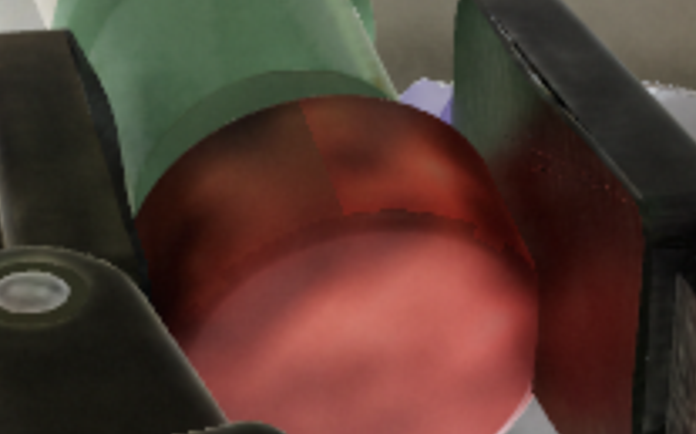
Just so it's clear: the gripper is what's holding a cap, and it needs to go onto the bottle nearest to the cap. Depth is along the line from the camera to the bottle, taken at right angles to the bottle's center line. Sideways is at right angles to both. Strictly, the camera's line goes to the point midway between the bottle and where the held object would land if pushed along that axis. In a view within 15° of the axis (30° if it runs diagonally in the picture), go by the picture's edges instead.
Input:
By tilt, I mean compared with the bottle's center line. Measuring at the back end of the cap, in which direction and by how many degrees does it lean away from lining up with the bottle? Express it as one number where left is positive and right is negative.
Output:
+1.5°

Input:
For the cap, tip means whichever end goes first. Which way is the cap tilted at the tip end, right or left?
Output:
Right

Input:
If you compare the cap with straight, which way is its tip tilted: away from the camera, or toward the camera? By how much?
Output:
Toward the camera, 1.5 degrees

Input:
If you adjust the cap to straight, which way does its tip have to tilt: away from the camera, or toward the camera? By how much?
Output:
Away from the camera, 1.5 degrees

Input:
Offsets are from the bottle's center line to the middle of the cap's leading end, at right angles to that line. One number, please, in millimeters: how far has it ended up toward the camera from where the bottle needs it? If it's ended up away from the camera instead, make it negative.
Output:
-1.9 mm

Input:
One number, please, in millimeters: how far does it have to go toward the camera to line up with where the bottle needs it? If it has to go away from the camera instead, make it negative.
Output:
+1.9 mm
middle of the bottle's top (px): (280, 195)
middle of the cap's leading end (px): (311, 245)
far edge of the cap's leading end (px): (366, 372)
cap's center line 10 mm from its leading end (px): (348, 338)
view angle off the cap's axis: 41.0°
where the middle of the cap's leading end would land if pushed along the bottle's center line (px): (296, 210)
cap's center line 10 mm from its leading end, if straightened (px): (350, 334)
